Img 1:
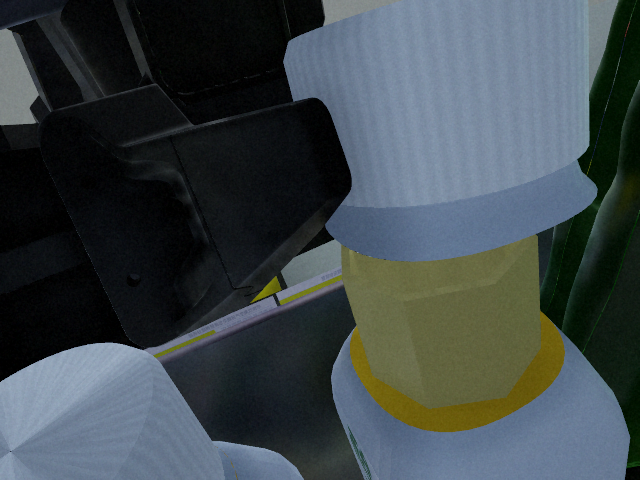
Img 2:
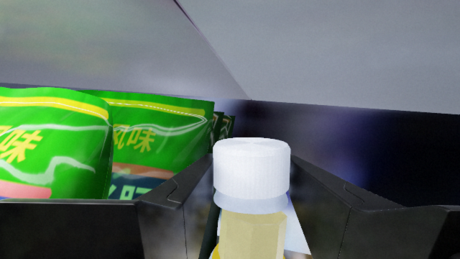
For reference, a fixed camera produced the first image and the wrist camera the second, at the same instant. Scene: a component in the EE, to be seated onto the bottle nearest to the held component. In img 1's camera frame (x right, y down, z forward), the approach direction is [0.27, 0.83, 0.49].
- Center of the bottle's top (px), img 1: (428, 237)
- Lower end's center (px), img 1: (445, 200)
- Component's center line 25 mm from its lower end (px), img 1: (419, 19)
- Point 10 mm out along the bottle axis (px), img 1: (418, 181)
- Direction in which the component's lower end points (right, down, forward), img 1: [0.24, 0.90, 0.37]
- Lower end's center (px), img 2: (250, 195)
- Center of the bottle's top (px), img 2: (254, 210)
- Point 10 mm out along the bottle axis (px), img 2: (256, 190)
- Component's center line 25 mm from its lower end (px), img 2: (251, 145)
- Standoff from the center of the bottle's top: 6.6 mm
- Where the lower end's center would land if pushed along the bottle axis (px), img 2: (249, 208)
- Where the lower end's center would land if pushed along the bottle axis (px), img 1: (450, 236)
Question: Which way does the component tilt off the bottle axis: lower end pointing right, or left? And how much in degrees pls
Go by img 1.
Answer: Left, 1°
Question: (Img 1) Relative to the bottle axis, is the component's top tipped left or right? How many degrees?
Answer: Right, 1°
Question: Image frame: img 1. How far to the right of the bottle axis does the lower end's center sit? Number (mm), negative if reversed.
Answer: 3.4
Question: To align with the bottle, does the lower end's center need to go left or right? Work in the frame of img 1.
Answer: Left
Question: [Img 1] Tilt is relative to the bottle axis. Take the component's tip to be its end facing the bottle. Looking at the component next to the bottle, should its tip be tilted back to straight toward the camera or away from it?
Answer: Its tip should be tilted back away from the camera.
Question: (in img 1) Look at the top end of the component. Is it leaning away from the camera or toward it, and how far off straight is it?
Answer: Away from the camera, 8 degrees
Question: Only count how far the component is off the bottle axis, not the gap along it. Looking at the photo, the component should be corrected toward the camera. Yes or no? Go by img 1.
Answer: No
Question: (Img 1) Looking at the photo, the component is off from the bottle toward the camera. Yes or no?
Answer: Yes
